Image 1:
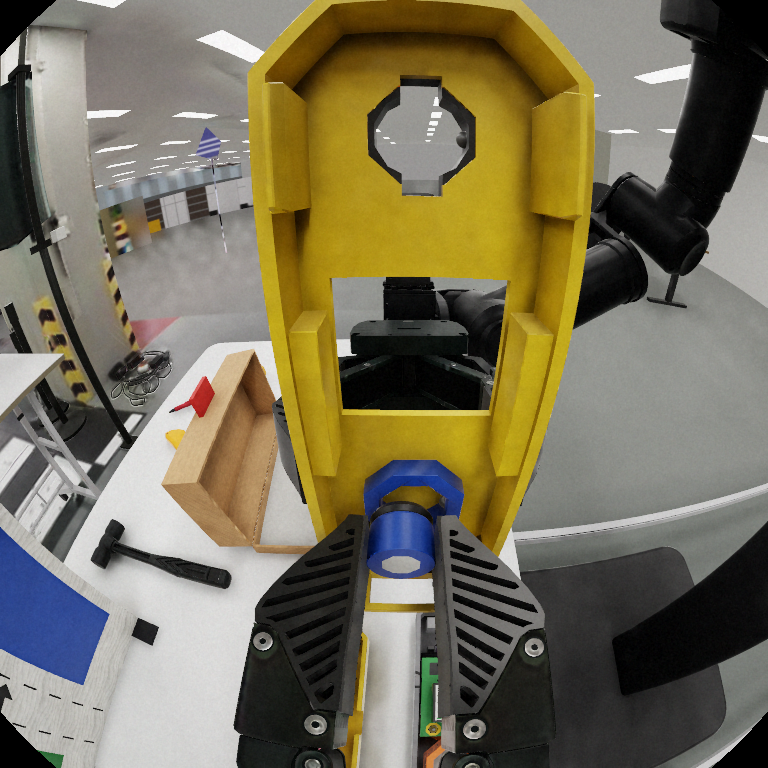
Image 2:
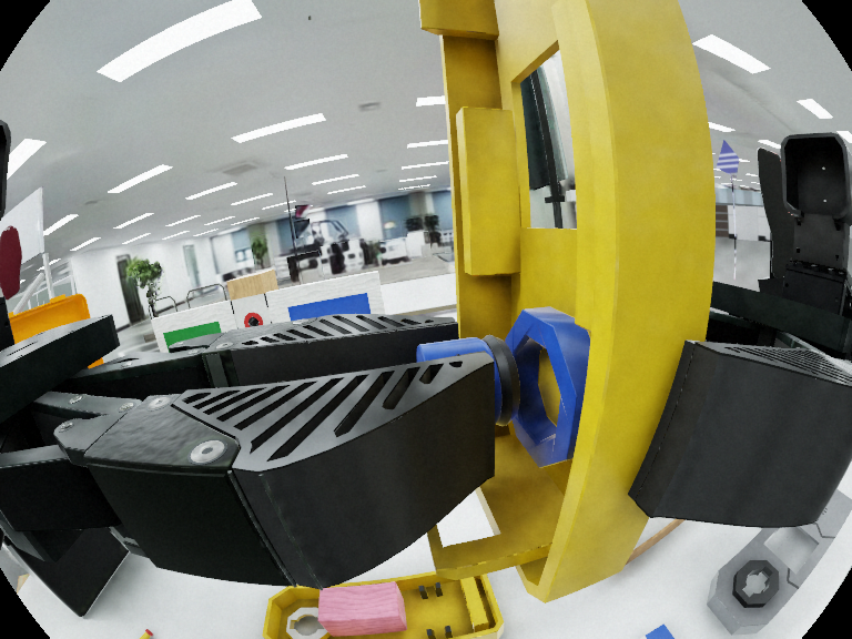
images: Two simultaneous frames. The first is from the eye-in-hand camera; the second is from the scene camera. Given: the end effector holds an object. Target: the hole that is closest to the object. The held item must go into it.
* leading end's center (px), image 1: [401, 516]
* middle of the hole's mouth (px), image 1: [413, 508]
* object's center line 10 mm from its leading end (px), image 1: [401, 540]
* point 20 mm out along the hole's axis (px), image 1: [414, 554]
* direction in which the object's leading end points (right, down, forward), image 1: [0.04, -0.54, 0.84]
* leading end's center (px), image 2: [504, 378]
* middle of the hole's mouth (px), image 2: [532, 391]
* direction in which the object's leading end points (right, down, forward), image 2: [0.98, -0.12, 0.13]
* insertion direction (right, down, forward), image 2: [0.98, -0.10, 0.15]
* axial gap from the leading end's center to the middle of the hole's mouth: 0.55 cm
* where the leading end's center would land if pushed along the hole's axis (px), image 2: [525, 375]
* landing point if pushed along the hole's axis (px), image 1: [401, 505]

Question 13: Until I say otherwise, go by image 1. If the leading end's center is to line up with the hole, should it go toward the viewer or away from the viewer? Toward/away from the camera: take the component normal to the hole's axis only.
away

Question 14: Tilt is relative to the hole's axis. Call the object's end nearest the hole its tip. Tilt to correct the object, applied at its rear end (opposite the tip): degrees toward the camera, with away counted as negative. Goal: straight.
2°

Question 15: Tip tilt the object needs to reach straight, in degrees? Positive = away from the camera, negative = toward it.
+2°
